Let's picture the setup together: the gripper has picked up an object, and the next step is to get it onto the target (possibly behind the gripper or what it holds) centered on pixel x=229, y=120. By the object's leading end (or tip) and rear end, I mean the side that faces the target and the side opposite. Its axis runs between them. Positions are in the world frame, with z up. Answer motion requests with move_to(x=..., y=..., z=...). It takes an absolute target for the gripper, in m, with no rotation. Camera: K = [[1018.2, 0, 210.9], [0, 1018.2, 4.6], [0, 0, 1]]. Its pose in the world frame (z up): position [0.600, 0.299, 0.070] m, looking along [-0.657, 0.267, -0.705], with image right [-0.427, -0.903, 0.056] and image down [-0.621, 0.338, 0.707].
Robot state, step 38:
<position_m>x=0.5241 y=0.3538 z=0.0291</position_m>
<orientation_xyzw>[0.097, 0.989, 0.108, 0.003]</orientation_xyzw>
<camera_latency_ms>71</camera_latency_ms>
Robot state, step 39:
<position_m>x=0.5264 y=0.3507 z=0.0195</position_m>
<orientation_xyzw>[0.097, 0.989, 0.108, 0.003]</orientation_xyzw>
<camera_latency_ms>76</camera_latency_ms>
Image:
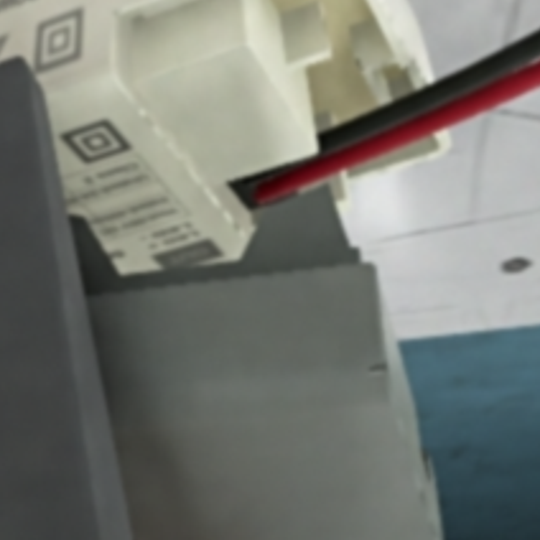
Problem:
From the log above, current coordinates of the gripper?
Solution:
x=0.5264 y=0.3507 z=0.0195

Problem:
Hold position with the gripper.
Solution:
move_to(x=0.5264, y=0.3507, z=0.0195)
